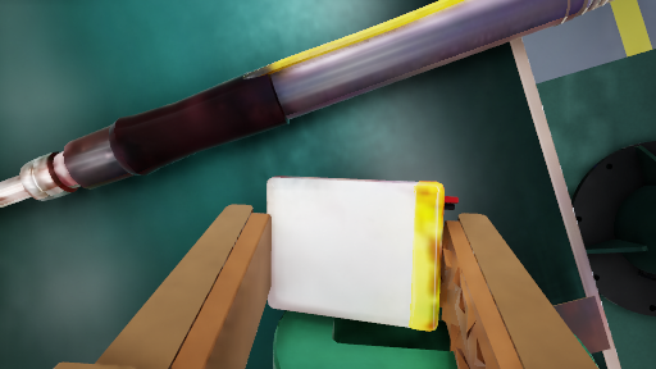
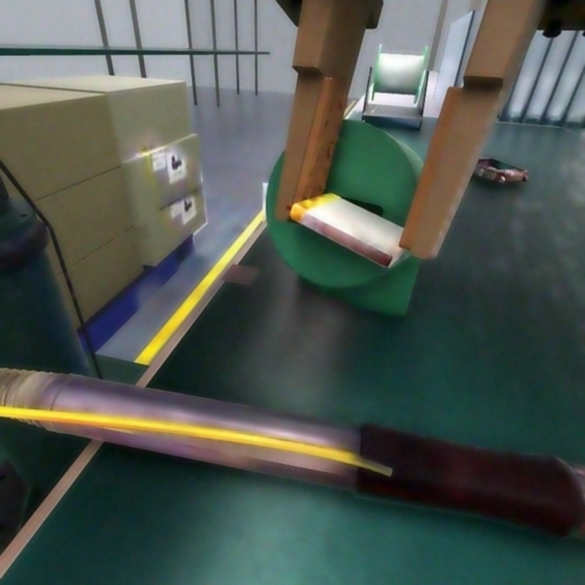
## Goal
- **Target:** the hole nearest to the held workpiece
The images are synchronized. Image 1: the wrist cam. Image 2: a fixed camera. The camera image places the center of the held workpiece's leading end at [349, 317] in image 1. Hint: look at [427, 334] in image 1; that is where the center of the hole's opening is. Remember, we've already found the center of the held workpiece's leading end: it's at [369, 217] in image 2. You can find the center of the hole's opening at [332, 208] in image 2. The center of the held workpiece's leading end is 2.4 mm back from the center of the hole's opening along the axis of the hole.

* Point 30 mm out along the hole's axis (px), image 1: [444, 148]
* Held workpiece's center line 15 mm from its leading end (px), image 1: [352, 223]
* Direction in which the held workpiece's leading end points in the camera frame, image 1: [-0.03, 1.00, 0.06]
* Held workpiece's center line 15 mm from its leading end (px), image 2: [348, 232]
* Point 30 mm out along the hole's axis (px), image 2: [280, 209]
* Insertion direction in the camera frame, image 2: [0.49, -0.21, 0.85]
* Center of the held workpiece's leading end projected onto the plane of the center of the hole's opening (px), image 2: [372, 217]
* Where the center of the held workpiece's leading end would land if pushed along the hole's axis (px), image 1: [348, 329]

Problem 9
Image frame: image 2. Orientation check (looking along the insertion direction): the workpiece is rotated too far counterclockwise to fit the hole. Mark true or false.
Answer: False

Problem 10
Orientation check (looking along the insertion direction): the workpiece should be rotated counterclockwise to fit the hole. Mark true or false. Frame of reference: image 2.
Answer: True

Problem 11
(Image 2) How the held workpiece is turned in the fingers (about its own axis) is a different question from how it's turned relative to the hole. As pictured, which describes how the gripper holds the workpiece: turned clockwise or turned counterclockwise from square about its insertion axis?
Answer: It's held turned clockwise from square.

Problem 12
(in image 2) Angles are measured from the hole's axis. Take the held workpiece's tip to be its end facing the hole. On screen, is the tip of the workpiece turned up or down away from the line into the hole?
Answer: up

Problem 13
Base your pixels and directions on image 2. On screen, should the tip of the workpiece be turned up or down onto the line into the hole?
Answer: down

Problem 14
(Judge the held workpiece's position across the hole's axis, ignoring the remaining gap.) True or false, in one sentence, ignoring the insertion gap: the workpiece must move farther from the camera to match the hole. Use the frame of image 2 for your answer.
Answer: True, it must move farther from the camera.

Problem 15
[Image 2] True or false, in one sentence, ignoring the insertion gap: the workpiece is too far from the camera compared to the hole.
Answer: False, it is not too far from the camera.

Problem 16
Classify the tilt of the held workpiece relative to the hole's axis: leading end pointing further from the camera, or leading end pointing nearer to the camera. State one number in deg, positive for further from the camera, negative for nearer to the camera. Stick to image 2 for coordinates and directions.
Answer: -3.5

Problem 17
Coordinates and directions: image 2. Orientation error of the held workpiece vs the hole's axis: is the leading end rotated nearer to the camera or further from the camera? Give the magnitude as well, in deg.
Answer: 3.5° nearer

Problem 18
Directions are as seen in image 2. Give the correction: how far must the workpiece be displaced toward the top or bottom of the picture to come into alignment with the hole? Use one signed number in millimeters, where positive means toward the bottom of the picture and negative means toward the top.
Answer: -3.4 mm

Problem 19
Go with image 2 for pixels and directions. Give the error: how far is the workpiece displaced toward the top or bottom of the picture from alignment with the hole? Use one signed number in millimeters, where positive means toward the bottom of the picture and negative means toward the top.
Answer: +3.4 mm

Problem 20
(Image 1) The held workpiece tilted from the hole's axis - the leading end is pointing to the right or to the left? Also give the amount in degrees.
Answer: 1.2° right
